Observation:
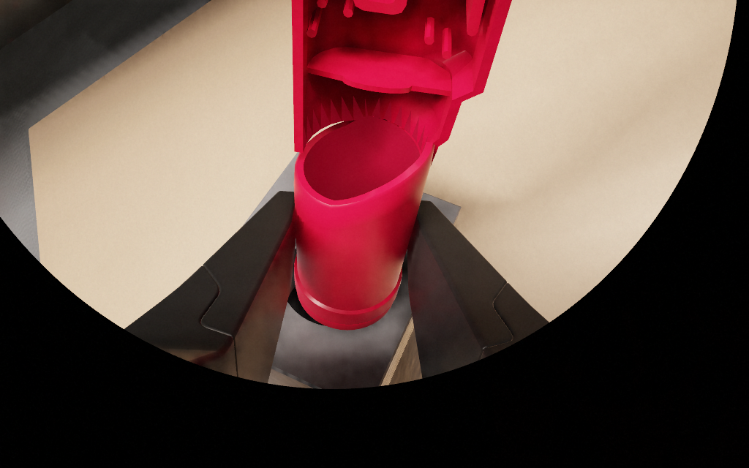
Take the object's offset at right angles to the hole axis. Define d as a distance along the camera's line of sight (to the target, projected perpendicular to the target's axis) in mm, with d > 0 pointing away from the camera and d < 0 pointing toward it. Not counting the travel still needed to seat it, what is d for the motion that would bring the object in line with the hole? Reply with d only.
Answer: 2.7
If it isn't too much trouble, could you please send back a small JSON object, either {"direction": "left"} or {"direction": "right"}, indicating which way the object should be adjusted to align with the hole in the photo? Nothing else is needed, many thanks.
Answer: {"direction": "left"}
